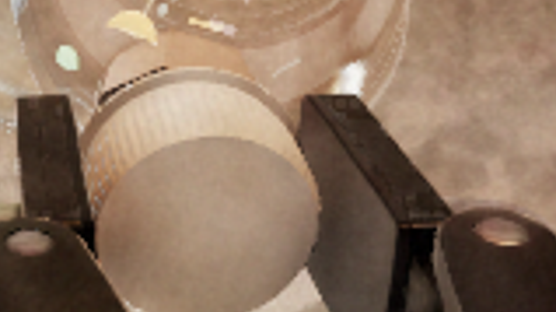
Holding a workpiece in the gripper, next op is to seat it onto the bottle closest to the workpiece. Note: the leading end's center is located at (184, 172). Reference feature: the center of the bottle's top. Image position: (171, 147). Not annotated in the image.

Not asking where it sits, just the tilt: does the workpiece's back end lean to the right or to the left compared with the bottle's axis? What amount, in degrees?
15 deg right
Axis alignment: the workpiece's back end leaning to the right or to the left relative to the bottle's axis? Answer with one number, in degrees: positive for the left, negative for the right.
-15
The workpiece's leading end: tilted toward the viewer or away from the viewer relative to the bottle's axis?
away
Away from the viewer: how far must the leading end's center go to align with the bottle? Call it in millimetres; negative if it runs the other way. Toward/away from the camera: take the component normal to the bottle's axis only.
0.8
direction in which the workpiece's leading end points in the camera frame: [0.00, -0.48, 0.88]
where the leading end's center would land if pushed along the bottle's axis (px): (190, 146)
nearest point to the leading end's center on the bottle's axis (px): (164, 173)
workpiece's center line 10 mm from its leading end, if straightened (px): (175, 213)
